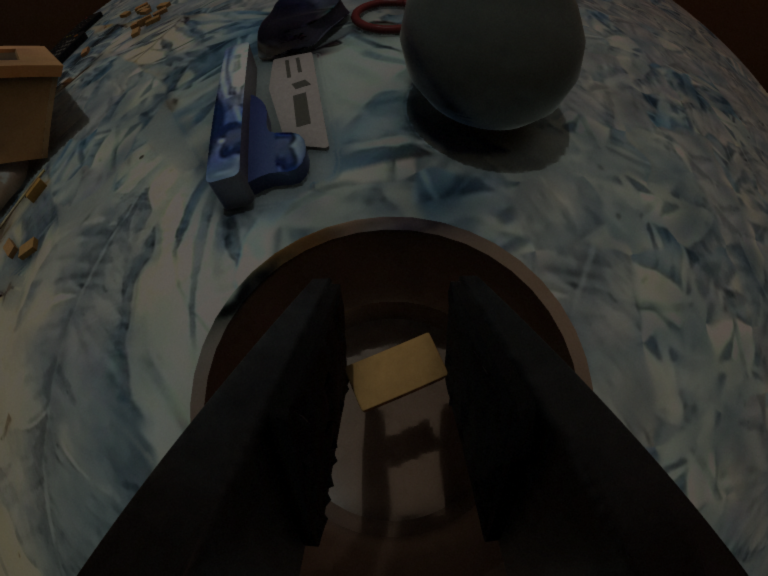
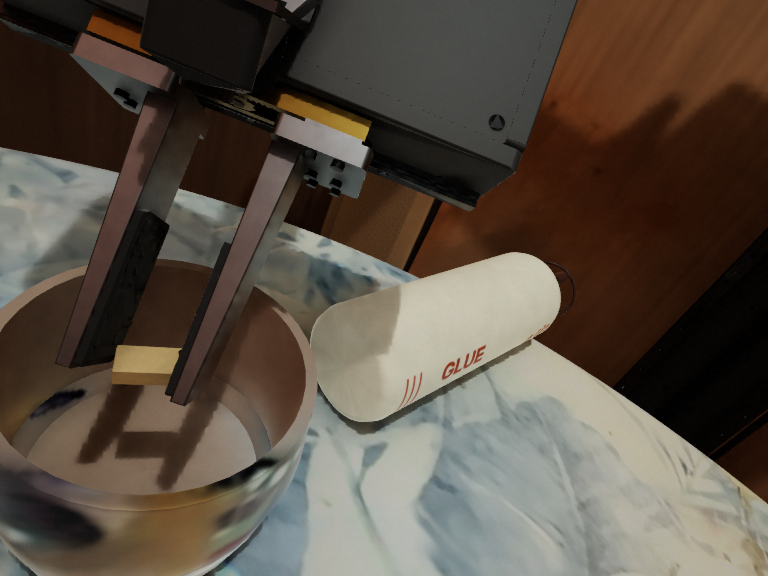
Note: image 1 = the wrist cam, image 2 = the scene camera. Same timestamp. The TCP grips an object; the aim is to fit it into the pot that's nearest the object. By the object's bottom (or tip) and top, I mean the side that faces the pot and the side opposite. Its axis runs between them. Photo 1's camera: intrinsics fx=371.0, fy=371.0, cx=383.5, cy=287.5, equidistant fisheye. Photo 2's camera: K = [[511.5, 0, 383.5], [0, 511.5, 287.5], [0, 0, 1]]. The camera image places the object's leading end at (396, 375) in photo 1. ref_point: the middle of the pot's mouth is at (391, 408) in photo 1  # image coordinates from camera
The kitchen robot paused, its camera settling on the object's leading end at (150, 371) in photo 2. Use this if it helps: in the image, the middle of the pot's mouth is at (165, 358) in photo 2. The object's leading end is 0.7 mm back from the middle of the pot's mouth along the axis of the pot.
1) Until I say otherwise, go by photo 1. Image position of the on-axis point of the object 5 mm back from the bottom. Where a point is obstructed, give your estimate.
(396, 371)
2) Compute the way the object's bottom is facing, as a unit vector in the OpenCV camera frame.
[0.02, 0.38, 0.92]
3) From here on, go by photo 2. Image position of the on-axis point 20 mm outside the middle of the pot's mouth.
(172, 313)
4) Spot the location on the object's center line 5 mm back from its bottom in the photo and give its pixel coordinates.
(151, 361)
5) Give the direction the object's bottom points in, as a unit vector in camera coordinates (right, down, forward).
[-0.34, 0.74, 0.58]
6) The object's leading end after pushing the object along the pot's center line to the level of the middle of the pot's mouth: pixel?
(150, 373)
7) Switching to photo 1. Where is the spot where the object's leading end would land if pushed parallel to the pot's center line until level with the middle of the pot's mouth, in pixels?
(396, 375)
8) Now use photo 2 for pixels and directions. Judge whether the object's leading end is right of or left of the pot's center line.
Left
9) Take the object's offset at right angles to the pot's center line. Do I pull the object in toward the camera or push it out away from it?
Push it out away from the camera, 6.5 mm.
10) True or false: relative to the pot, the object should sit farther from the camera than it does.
True
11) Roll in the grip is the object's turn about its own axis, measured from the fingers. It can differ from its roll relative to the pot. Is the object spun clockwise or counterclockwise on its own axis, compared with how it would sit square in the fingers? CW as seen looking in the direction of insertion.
Counterclockwise
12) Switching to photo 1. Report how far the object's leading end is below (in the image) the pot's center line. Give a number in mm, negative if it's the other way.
-7.4
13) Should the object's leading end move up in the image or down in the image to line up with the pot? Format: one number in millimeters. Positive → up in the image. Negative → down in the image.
-7.4
